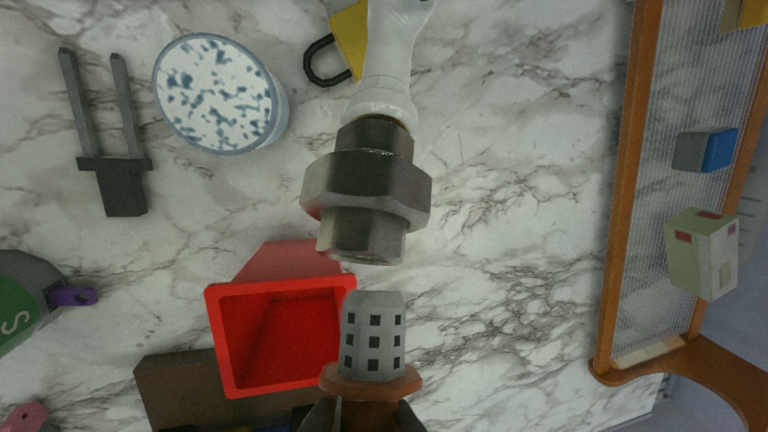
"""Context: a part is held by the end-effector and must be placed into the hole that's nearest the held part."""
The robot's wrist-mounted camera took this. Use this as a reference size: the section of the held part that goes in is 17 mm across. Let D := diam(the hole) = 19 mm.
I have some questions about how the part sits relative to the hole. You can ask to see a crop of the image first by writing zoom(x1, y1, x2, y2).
zoom(230, 182, 480, 432)
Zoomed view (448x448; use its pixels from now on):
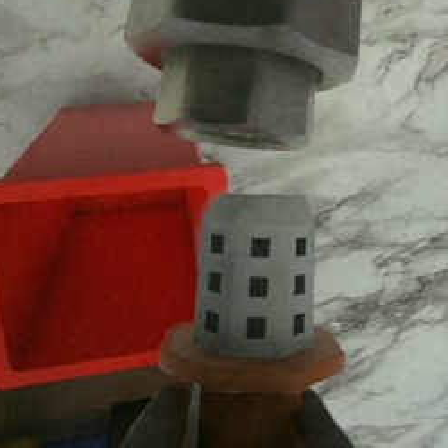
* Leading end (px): (259, 194)
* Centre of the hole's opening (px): (233, 140)
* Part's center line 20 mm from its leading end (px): (252, 334)
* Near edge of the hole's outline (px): (232, 133)
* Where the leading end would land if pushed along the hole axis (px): (265, 141)

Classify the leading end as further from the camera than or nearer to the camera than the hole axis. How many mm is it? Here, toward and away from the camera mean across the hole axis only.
Hard to tell from this view: somewhere between 11.0 mm nearer and 1.0 mm further. A closer look or another angle would help.

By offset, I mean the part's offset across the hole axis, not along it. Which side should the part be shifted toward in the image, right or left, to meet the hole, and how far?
Left, 5.3 mm

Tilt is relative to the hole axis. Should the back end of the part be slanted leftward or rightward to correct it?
It should be slanted leftward.

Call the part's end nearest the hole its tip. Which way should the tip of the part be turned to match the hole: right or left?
Right
